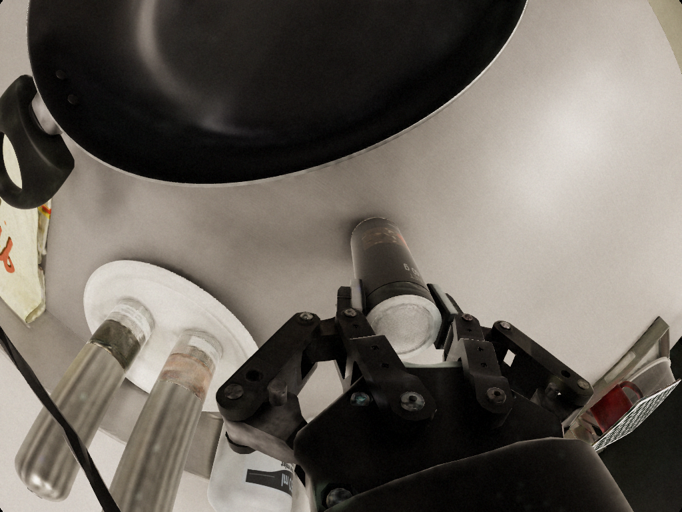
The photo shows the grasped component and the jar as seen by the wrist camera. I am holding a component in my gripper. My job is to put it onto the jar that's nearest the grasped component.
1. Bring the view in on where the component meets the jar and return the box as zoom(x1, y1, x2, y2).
zoom(310, 240, 450, 380)
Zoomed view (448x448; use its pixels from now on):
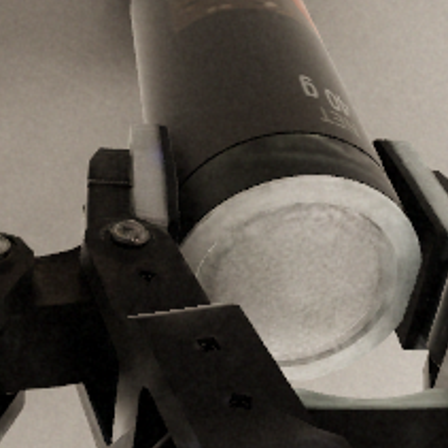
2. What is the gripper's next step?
Tilt the component's rear end 4 deg away from the camera, pivoting on its leading end. Then push it straight on.
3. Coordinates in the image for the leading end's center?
(281, 241)
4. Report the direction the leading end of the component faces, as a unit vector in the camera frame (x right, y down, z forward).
[-0.01, -0.41, 0.91]
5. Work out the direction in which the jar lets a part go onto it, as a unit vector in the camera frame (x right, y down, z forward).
[-0.02, -0.47, 0.88]
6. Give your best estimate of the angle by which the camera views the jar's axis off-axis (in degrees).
41
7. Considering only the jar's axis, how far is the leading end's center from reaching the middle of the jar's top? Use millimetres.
2 mm
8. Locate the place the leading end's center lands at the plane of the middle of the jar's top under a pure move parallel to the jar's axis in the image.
(278, 232)
